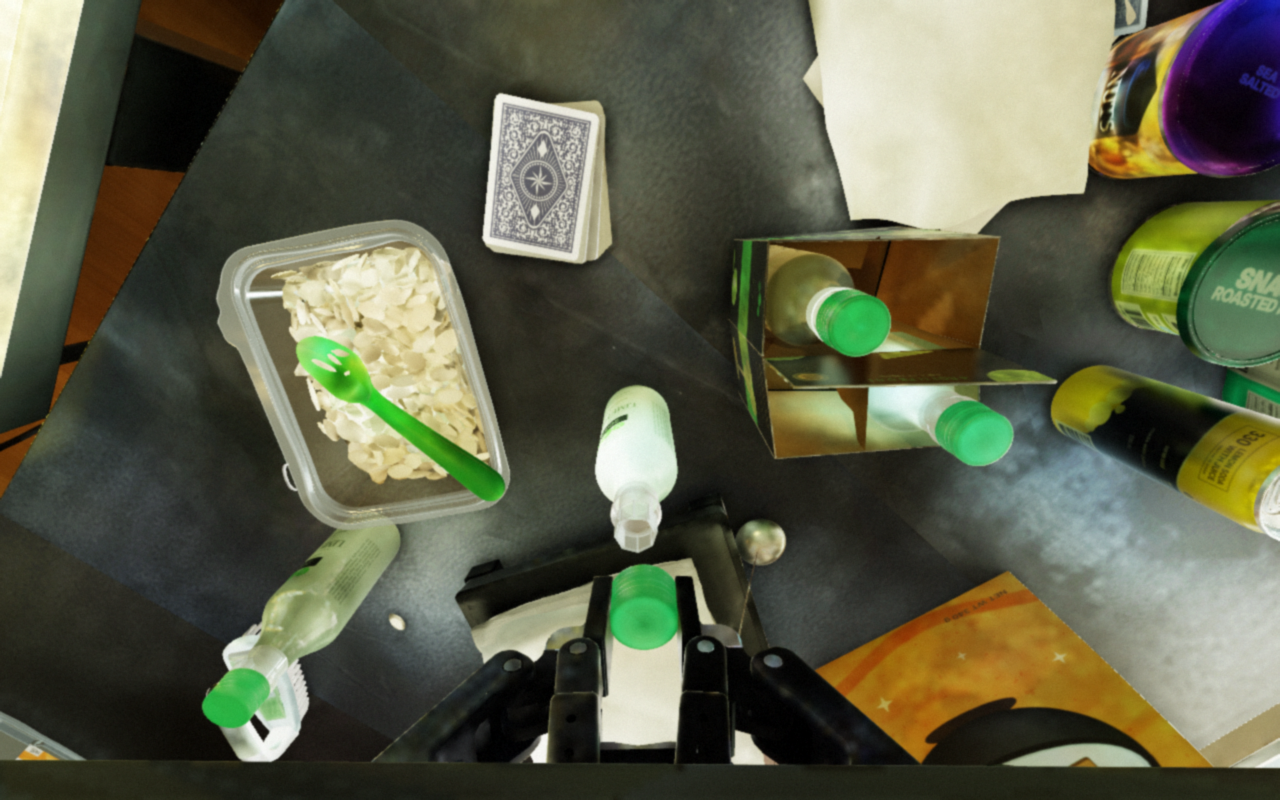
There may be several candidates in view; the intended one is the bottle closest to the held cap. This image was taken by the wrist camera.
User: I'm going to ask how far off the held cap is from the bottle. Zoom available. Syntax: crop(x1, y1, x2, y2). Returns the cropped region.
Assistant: crop(500, 450, 730, 680)
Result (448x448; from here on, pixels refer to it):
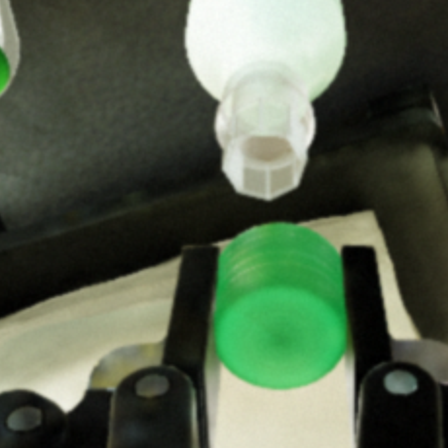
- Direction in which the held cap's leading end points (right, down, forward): [0.01, -0.33, 0.95]
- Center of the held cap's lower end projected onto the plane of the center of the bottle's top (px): [278, 144]
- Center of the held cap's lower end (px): [280, 272]
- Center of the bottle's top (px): [264, 164]
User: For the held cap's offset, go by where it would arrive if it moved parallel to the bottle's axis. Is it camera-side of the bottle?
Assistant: Yes.
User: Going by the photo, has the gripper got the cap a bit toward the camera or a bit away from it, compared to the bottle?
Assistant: A bit toward the camera, 5 mm.
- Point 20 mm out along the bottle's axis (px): [264, 215]
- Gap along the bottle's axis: 46 mm
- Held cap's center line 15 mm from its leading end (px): [280, 327]
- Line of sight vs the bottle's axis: 33°
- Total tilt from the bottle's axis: 1°
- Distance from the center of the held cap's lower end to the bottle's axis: 6 mm
